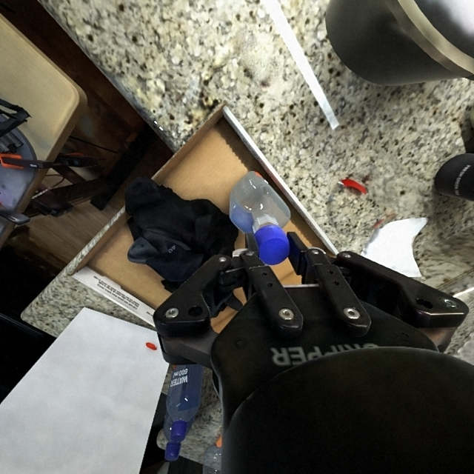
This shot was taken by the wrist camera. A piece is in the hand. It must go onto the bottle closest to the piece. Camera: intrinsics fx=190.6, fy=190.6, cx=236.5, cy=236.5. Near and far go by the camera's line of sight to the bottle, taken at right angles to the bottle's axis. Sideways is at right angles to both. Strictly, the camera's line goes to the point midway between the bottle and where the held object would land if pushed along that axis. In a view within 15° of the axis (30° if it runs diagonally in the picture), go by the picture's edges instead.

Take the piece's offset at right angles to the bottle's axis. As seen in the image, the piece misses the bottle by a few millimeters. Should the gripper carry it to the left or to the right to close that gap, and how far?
To the right, 1.8 mm
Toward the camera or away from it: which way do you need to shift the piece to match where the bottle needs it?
Toward
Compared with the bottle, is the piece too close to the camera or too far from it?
Too far
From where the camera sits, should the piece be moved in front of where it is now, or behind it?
in front
